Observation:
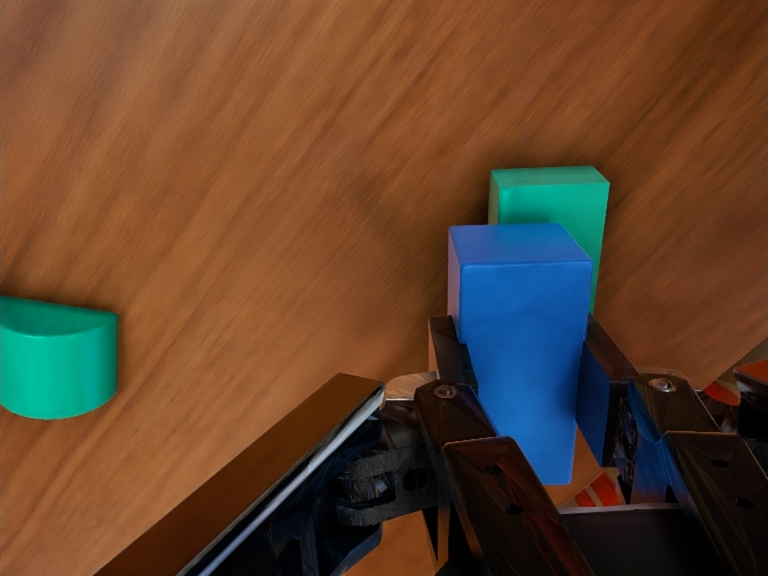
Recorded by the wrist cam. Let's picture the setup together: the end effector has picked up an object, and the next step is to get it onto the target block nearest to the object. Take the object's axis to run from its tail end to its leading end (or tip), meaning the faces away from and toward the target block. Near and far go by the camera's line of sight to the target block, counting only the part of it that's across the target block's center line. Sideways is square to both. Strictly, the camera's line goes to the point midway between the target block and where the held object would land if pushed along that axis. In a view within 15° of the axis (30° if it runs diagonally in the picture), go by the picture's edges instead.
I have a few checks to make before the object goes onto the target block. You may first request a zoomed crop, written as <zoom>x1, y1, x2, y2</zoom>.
<zoom>250, 106, 720, 576</zoom>
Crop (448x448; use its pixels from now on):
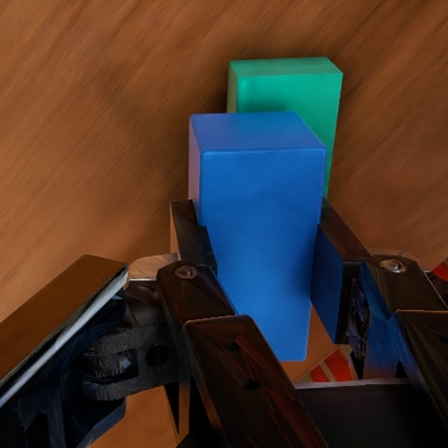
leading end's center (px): [238, 211]
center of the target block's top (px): [281, 175]
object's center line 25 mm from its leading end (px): [255, 255]
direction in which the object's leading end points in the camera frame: [-0.01, -0.38, 0.93]
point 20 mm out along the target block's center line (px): [299, 212]
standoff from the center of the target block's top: 5.2 mm
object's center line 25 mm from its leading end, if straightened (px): [255, 263]
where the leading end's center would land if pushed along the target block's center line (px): [235, 202]

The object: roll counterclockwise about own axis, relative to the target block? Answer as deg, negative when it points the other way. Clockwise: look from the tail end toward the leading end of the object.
-0.8

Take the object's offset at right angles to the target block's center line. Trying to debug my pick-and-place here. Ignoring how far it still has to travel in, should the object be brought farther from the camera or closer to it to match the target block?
Closer

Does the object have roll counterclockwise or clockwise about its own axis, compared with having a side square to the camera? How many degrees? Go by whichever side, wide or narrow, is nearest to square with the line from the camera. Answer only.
clockwise, 21.6°

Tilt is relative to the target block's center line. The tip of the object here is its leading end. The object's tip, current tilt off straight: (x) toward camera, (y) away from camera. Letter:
y

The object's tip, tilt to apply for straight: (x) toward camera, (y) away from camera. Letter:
x
